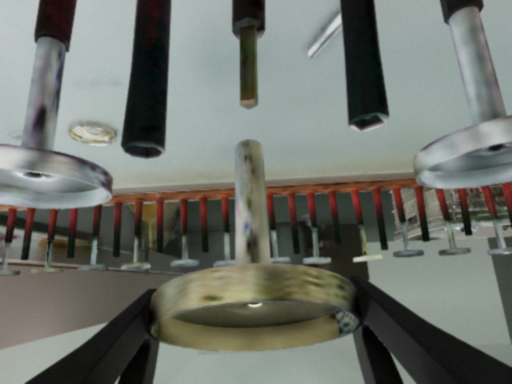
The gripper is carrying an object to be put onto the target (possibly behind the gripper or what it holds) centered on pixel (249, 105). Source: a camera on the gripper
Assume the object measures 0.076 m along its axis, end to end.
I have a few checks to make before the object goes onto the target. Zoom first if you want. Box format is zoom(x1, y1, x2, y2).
zoom(160, 60, 320, 220)
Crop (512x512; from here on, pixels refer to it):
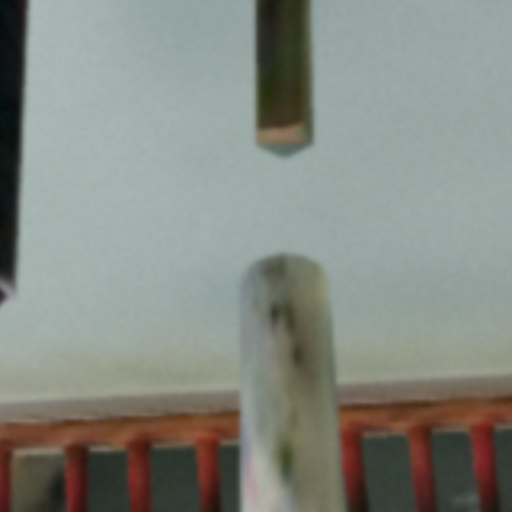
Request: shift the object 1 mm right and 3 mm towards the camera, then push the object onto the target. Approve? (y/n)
No. Tilt the object's back end 20 deg away from the camera, pivoting on its leading end. Then make that move, and slide it straight on.
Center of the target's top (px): (285, 144)
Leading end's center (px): (284, 285)
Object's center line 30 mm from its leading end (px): (291, 469)
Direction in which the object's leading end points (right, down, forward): [-0.04, -0.82, 0.57]
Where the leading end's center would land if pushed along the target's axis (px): (279, 155)
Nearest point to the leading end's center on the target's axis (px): (290, 276)
